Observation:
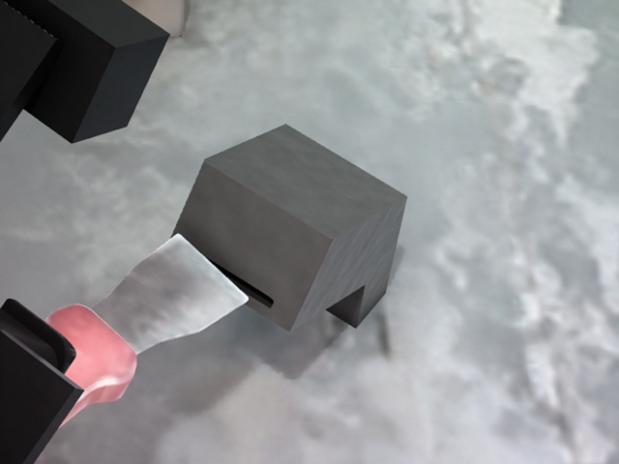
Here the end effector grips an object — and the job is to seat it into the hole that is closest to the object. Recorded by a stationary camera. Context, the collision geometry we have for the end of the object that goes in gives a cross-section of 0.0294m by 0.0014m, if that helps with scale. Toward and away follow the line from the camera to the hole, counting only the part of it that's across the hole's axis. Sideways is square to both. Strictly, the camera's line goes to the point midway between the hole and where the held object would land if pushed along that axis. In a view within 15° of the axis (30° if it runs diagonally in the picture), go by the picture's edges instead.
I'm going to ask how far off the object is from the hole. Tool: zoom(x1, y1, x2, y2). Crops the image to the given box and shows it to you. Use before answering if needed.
zoom(20, 130, 330, 440)
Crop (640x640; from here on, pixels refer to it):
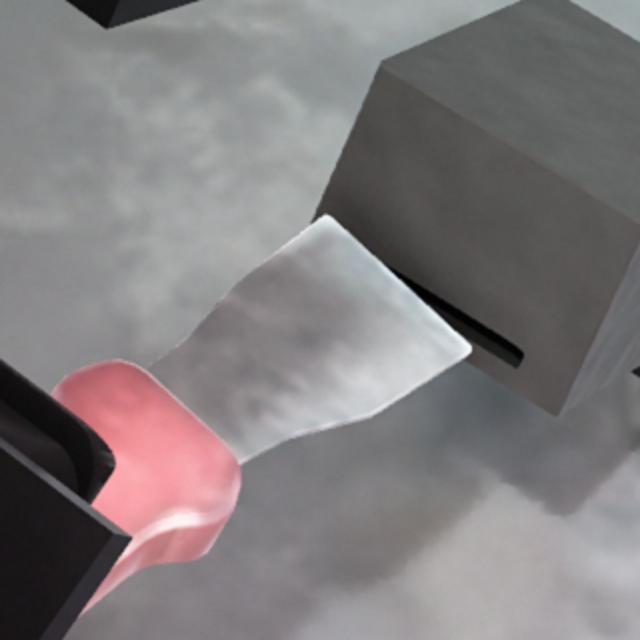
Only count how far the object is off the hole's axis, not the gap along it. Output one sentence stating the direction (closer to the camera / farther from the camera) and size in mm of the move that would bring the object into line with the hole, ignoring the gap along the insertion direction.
Move it 5 mm farther from the camera.
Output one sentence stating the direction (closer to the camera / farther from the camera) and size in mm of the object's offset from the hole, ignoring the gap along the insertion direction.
The object is 5 mm closer to the camera.
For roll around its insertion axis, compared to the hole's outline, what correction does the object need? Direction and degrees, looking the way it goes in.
Counterclockwise 11°
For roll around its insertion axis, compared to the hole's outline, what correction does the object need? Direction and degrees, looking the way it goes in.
Counterclockwise 11°
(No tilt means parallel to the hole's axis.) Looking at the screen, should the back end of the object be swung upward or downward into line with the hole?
upward
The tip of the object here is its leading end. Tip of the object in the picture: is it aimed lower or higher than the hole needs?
higher
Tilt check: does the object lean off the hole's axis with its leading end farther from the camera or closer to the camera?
Closer
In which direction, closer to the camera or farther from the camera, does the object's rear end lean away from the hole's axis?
Farther
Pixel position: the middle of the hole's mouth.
[434, 306]
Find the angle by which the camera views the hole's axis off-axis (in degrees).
31°
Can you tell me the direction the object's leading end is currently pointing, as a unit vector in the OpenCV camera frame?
[0.49, -0.35, 0.79]
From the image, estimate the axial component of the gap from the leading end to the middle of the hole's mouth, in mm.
14 mm
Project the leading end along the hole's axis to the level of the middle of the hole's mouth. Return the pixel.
[443, 258]
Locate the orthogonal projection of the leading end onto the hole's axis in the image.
[390, 329]
